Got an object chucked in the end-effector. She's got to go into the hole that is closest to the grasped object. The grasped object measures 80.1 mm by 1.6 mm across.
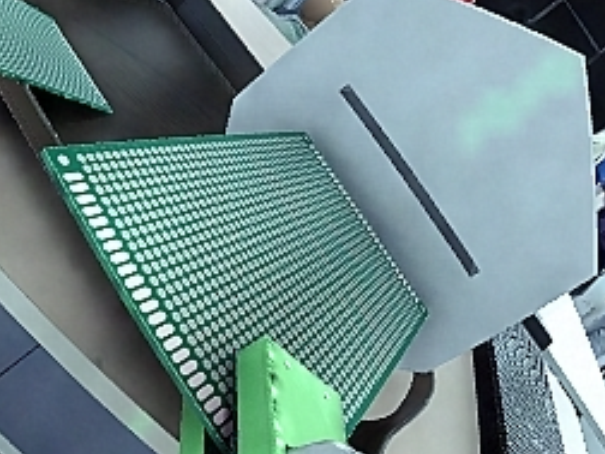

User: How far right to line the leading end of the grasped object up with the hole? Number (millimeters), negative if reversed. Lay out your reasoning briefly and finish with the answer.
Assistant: Leading end at (366, 221), hole at (411, 180)
Gap along the axis ≈ 6.5 mm
Pushed straight in, it lands at (370, 218)
Its miss has a component of 39.4 px left
Scale that way ≈ 2.69 px/mm
Offset = 39.4 / 2.69 = 14.6 mm
Answer: 14.6

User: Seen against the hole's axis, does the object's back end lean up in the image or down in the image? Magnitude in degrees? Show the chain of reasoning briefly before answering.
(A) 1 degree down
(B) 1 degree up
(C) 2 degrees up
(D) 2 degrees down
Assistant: Leading end at (366, 221)
50 mm back along its center line: (312, 251)
If it were straight, that would be at (322, 260)
The difference has a component of 7.2 px up in the image
At about 3.48 px/mm, that's 7.2 / 3.48 = 2.1 mm
Its back end leans asin(2.1 / 50) = 2° that way, so its leading end points down in the image
Answer: C

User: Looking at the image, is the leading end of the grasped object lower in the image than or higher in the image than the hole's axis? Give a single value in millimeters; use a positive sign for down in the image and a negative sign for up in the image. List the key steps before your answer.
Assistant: Leading end at (366, 221), hole at (411, 180)
Gap along the axis ≈ 6.5 mm
Pushed straight in, it lands at (370, 218)
Its miss has a component of 41.4 px down in the image
Scale that way ≈ 2.71 px/mm
Offset = 41.4 / 2.71 = 15.3 mm
Answer: 15.3

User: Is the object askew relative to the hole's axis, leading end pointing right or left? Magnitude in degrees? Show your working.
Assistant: Leading end at (366, 221)
50 mm back along its center line: (312, 251)
If it were straight, that would be at (322, 260)
The difference has a component of 10.6 px left
At about 3.45 px/mm, that's 10.6 / 3.45 = 3.1 mm
Its back end leans asin(3.1 / 50) = 4° that way, so its leading end points right
Answer: 4 degrees right
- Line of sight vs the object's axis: 20 degrees
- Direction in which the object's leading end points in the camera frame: [0.46, -0.17, 0.87]
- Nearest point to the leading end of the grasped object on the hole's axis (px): (408, 182)
